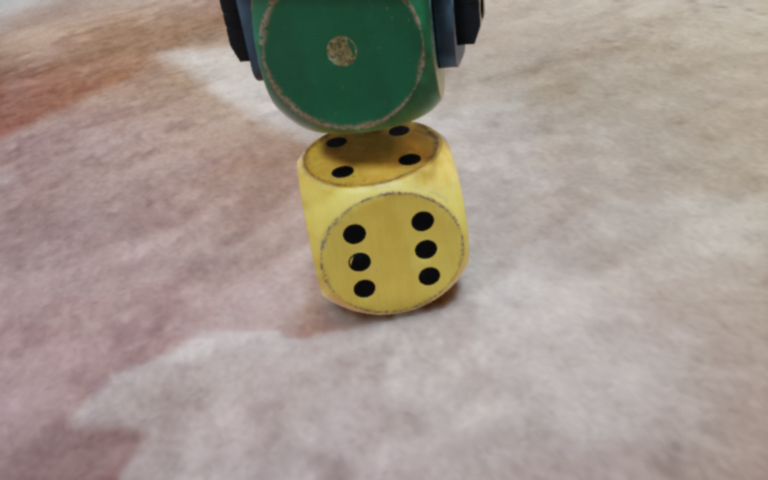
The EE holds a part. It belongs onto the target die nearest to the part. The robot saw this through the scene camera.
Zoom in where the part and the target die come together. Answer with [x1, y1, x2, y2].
[220, 0, 530, 310]
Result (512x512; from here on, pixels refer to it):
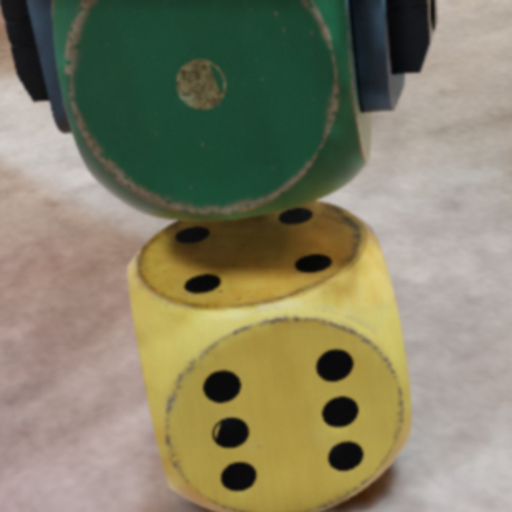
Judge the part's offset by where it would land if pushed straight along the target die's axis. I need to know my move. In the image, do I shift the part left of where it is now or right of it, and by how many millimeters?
Left of it, 0.7 mm
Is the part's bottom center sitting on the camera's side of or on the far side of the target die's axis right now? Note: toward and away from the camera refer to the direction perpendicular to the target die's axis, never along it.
far side
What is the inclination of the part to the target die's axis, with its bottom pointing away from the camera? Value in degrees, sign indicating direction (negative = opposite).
-5
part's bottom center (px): x=243, y=177
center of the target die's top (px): x=250, y=248
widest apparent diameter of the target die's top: 246 px
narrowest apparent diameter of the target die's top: 111 px
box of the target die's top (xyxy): [128, 194, 373, 312]
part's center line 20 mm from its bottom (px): x=227, y=73
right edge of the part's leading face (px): x=368, y=158
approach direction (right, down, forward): [0.13, 0.82, 0.56]
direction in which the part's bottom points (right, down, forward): [0.13, 0.87, 0.48]
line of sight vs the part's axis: 72°
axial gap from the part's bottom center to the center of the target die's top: 12.4 mm
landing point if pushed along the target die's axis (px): x=252, y=235
